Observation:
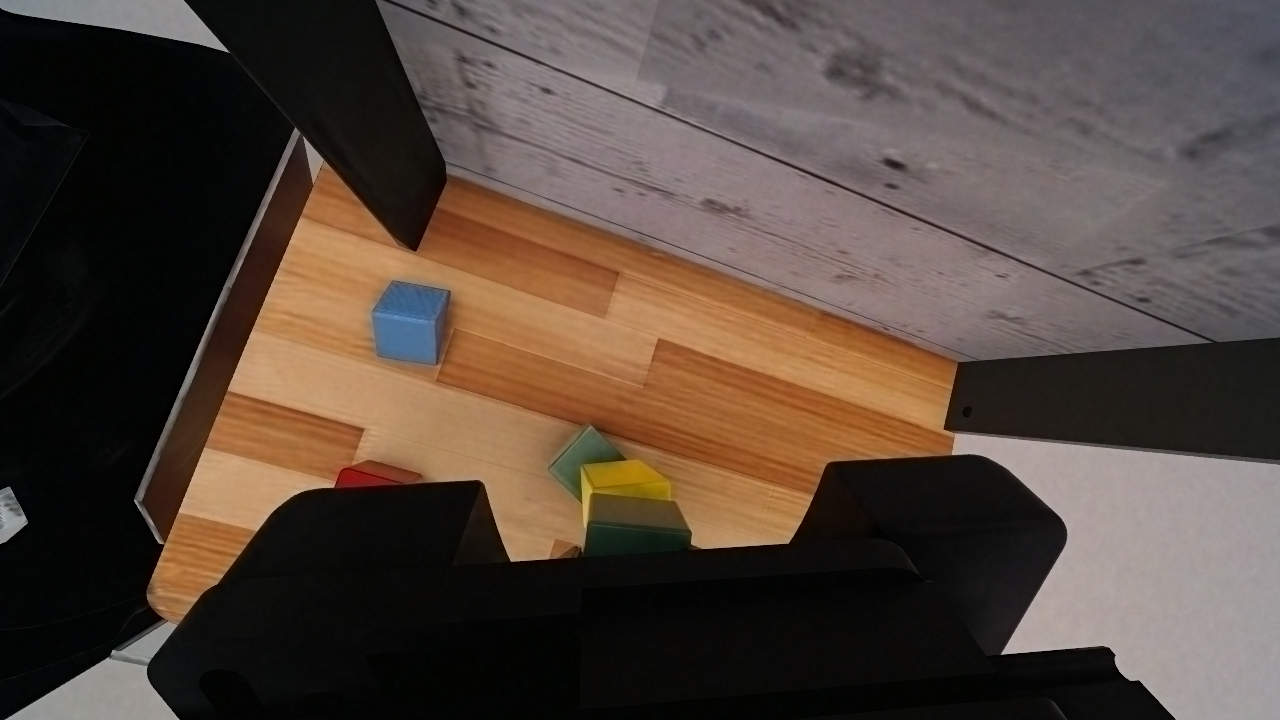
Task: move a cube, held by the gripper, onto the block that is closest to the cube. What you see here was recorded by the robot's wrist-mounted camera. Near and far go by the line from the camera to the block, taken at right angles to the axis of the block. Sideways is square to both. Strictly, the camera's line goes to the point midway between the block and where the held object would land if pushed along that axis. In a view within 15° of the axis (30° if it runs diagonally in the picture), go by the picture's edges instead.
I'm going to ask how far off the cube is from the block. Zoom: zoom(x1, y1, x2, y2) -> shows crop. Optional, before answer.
zoom(520, 420, 730, 630)
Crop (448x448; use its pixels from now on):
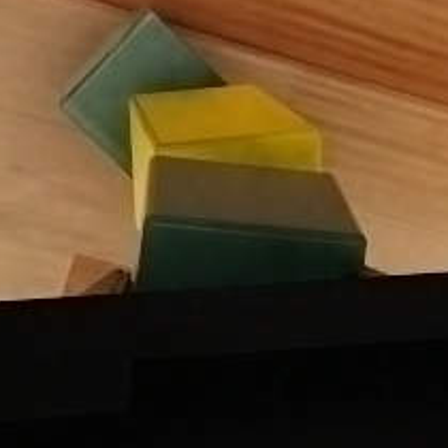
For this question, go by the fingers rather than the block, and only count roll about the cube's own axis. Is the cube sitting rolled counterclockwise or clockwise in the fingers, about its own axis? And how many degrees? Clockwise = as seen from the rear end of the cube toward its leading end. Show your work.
Across its leading end, its midline runs from (137, 245) to (324, 263)
Square in the fingers, that would run from (136, 260) to (324, 248)
So it's rolled about 9° clockwise
Answer: 9° clockwise
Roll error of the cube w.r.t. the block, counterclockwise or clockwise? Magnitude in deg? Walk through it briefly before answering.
Across its leading end, its midline runs from (137, 245) to (324, 263)
Matched to the block, that would run from (136, 262) to (324, 246)
So it's rolled about 10° clockwise
Answer: 10° clockwise
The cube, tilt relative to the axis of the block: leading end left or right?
Right
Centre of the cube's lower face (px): (231, 254)
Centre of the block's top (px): (244, 223)
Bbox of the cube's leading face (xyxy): [125, 152, 335, 355]
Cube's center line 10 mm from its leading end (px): (235, 279)
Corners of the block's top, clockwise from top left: (154, 145), (321, 128), (332, 299), (164, 321)
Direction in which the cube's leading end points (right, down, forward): [-0.08, -0.01, 1.00]
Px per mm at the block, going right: 6.1
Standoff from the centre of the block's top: 11.8 mm
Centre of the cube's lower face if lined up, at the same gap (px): (257, 242)
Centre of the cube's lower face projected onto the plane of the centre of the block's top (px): (220, 234)
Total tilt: 8°
